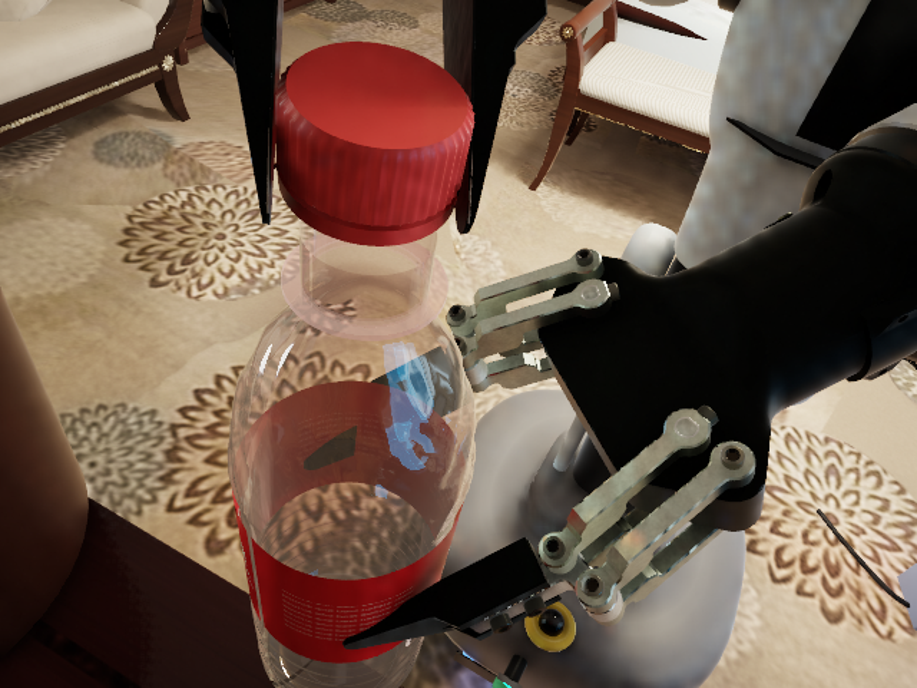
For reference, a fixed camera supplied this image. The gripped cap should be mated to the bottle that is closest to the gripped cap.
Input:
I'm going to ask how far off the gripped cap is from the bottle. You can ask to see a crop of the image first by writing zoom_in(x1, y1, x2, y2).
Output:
zoom_in(120, 0, 490, 370)
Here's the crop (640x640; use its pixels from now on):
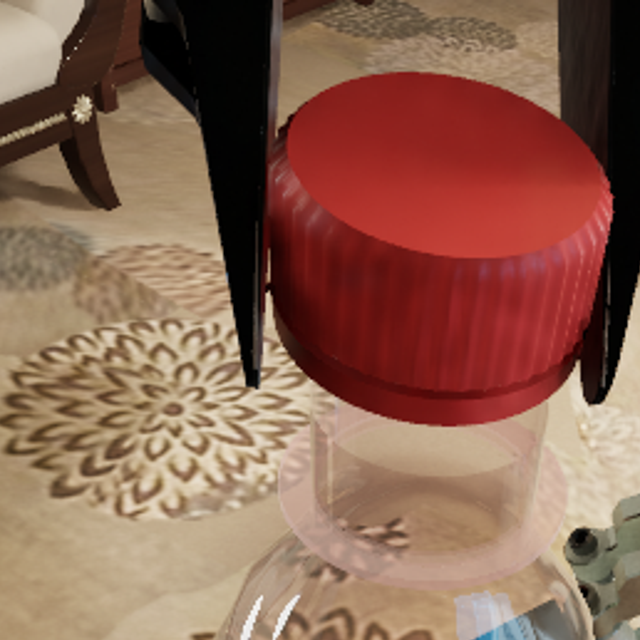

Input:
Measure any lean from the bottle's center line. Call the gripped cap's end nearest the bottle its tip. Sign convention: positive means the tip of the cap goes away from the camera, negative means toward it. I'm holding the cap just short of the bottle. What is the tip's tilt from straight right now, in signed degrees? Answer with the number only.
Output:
8
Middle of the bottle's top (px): (426, 477)
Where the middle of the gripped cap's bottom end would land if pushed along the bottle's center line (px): (419, 477)
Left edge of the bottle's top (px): (277, 464)

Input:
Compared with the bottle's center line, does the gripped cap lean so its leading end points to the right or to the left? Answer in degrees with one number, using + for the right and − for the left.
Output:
-1
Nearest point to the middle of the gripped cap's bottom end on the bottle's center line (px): (439, 316)
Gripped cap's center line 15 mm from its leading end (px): (445, 183)

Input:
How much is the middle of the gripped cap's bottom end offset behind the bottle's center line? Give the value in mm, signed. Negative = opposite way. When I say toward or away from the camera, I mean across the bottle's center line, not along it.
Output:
-0.1
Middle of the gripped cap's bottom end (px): (431, 315)
